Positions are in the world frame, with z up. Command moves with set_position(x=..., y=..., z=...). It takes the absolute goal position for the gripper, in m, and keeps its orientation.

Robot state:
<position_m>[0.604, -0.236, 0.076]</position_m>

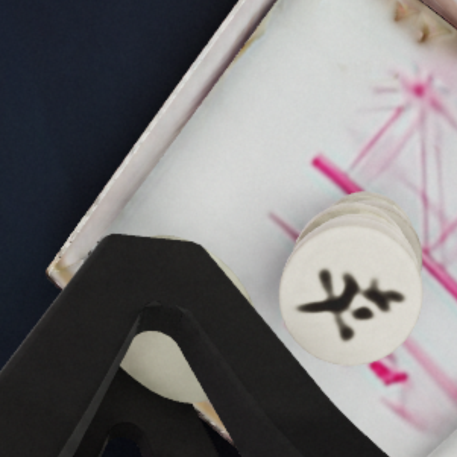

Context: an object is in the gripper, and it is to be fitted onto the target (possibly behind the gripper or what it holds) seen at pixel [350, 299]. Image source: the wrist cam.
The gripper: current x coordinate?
0.604 m
